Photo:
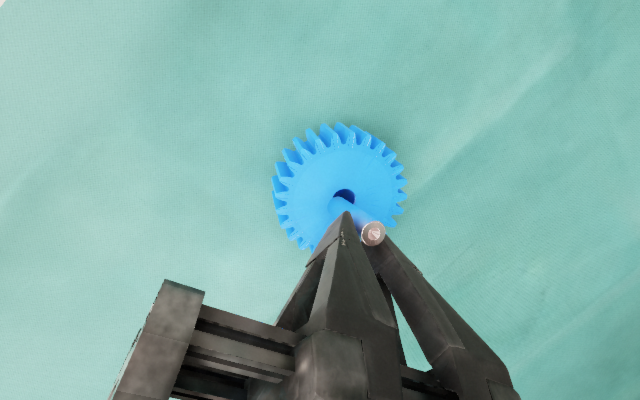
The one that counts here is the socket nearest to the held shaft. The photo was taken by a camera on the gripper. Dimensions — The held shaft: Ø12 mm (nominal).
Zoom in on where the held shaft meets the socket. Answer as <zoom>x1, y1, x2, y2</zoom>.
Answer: <zoom>290, 180, 390, 280</zoom>
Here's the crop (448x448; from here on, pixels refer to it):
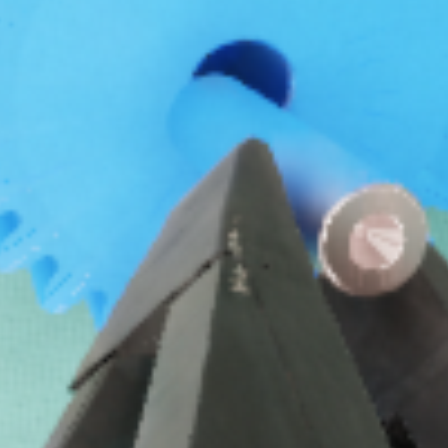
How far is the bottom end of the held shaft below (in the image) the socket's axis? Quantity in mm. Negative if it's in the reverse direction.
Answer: 0.9
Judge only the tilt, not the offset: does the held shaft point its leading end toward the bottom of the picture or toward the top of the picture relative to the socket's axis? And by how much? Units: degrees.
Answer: Down, 9°
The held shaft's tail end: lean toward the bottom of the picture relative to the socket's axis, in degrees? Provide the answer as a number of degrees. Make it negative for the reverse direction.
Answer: -9
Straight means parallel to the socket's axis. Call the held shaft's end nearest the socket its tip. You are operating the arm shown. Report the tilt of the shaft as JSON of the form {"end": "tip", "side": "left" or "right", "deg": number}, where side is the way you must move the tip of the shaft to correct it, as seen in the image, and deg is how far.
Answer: {"end": "tip", "side": "right", "deg": 5}
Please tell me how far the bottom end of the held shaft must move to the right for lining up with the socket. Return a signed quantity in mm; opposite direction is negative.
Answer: 5.9
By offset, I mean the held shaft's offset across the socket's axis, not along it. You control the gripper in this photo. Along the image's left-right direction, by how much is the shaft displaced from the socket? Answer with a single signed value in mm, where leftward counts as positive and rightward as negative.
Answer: +5.9 mm
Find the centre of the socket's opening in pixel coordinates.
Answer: (241, 90)
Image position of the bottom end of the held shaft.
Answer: (210, 119)
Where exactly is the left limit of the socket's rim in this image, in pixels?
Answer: (191, 94)
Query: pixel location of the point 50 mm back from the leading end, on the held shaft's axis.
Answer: (376, 241)
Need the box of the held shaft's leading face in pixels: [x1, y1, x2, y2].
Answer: [165, 73, 254, 164]
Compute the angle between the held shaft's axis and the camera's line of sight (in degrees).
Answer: 24°
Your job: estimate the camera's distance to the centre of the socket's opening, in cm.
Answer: 21.1 cm
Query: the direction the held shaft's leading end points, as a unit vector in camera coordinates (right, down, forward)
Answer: [-0.28, -0.23, 0.93]
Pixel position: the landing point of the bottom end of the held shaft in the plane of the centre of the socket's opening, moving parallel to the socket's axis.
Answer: (198, 100)
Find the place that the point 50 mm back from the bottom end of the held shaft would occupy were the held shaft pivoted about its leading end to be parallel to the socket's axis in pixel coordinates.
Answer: (334, 316)
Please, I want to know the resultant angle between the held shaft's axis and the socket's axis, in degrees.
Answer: 10°
